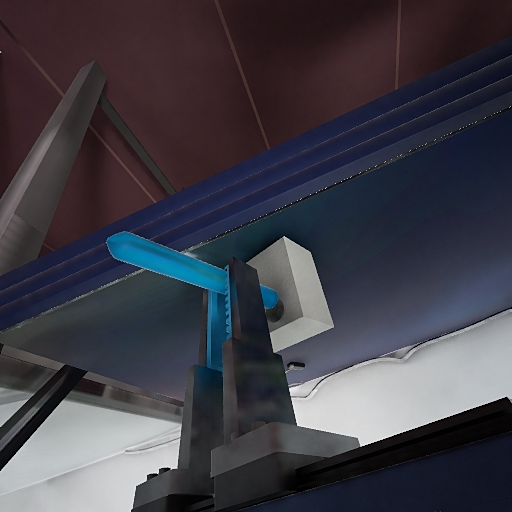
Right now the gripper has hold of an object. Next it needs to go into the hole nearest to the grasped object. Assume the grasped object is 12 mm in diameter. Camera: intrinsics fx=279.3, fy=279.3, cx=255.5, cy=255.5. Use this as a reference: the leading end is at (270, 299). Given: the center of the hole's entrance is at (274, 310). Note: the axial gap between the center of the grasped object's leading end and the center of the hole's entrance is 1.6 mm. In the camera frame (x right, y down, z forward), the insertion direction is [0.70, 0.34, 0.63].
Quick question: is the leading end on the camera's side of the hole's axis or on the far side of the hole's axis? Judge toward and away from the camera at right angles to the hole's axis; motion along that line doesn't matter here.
Far side
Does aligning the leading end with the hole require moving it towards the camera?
Yes
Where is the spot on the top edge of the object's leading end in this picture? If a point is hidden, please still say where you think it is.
(274, 289)
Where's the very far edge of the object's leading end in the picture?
(264, 297)
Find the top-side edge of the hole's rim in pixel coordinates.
(278, 298)
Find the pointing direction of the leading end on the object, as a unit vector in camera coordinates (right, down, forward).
[0.70, 0.34, 0.63]
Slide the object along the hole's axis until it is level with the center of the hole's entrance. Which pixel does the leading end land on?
(272, 299)
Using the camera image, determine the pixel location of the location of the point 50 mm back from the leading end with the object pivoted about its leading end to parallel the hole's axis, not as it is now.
(202, 274)
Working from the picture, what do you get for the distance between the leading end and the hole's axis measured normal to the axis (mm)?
7.0 mm
